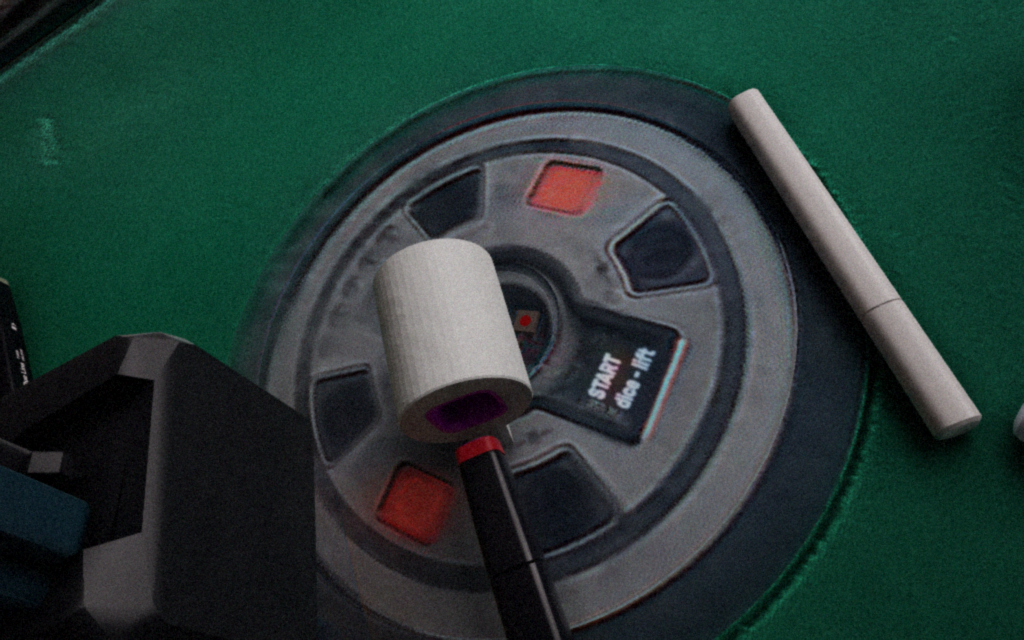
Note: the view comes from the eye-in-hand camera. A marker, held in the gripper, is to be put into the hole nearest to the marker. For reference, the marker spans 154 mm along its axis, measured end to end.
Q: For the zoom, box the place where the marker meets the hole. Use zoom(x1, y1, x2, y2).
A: zoom(350, 340, 640, 630)
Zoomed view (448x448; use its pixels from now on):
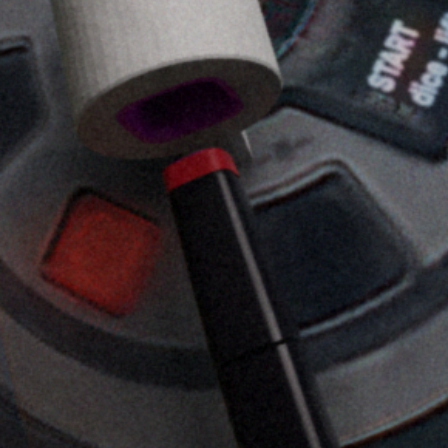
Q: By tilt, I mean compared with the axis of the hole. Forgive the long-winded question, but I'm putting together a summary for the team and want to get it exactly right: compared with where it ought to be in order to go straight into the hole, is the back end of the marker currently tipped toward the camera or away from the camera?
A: Away
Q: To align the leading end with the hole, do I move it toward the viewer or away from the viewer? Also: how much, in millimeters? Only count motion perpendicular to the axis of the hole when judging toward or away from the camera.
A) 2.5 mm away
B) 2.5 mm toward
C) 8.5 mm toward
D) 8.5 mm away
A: C
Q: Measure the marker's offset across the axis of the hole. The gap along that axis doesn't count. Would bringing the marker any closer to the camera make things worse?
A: No
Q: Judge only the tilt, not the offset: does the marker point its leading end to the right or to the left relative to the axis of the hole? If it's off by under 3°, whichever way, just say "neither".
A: Left
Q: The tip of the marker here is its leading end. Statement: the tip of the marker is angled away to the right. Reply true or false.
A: false
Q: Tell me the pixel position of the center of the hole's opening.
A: (181, 111)
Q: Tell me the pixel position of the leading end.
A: (196, 161)
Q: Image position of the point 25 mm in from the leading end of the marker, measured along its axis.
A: (238, 290)
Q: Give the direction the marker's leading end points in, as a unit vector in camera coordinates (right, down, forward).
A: [-0.32, -0.83, 0.45]
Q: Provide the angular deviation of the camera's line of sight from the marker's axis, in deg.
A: 71.8
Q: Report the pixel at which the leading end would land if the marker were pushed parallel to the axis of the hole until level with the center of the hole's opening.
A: (188, 129)
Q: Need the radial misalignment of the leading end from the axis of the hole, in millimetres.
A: 8.5
